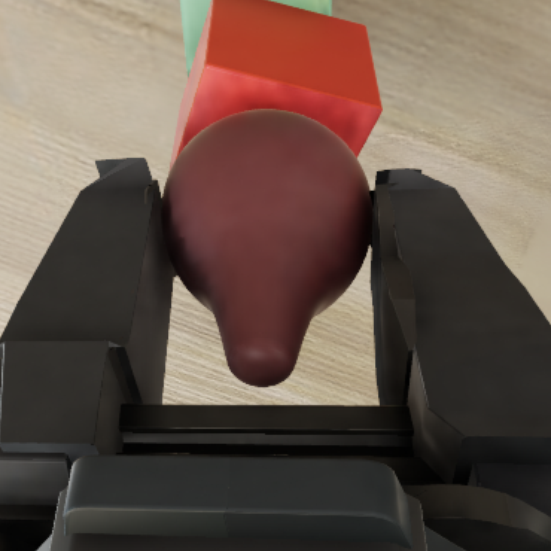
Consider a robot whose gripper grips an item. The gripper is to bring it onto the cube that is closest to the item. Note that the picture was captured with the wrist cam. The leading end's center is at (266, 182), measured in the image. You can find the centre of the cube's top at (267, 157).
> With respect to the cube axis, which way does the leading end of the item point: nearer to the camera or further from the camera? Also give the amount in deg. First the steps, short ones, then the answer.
If it were straight, the item would be seen about 38° from end-on
It's seen about 35° from end-on
Its back end leans 38 - 35 = 3° nearer to the camera, so its leading end points further from the camera
So: Further, 3°
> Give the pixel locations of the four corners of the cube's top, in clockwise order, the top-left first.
(204, 61), (385, 109), (321, 239), (162, 199)
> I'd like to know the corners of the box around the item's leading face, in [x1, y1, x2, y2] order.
[177, 104, 357, 251]
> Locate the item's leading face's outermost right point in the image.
(357, 184)
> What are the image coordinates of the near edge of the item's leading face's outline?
(267, 104)
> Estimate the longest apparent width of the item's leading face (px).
180 px
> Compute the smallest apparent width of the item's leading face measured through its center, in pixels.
146 px
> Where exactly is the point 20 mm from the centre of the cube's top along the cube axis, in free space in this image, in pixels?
(266, 235)
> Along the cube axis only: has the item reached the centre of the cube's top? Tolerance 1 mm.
No
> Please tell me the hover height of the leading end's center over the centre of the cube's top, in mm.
6.8 mm
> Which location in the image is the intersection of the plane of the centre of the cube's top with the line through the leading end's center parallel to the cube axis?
(266, 157)
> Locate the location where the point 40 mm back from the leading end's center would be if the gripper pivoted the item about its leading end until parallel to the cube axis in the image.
(264, 378)
